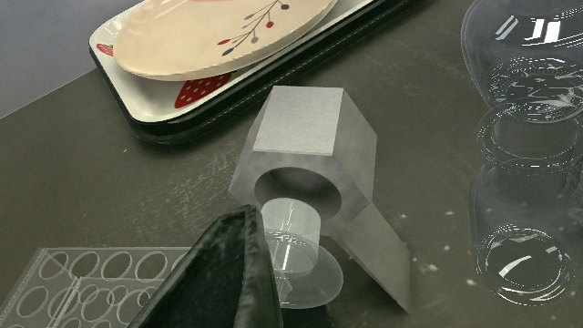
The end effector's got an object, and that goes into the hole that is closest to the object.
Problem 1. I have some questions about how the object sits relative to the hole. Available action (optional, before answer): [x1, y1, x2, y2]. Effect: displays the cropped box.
[200, 100, 410, 310]
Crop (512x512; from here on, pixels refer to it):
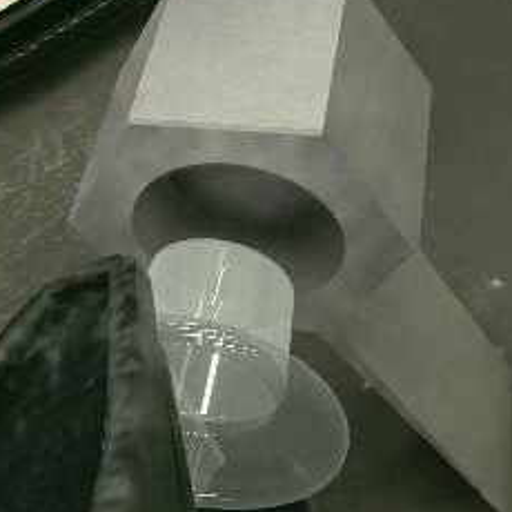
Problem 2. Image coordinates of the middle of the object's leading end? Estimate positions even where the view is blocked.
(220, 286)
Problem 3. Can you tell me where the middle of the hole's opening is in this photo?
(237, 237)
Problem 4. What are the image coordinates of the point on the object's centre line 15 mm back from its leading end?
(197, 381)
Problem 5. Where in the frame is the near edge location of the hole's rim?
(253, 166)
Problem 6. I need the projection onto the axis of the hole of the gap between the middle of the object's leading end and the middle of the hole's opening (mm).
1
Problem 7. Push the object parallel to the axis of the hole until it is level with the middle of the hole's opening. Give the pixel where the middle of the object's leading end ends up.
(222, 280)
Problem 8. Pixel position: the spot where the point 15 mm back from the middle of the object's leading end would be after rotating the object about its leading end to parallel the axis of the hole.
(199, 382)
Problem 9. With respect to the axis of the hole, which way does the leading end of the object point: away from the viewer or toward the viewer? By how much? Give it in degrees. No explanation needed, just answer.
1° away
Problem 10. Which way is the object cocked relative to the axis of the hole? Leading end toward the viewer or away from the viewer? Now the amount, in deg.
1° away
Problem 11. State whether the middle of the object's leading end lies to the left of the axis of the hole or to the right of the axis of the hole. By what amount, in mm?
1 mm left
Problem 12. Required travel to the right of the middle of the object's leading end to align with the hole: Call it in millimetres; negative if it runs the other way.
1
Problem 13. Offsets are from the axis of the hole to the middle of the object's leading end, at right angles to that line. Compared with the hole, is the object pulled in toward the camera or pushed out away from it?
Pushed out
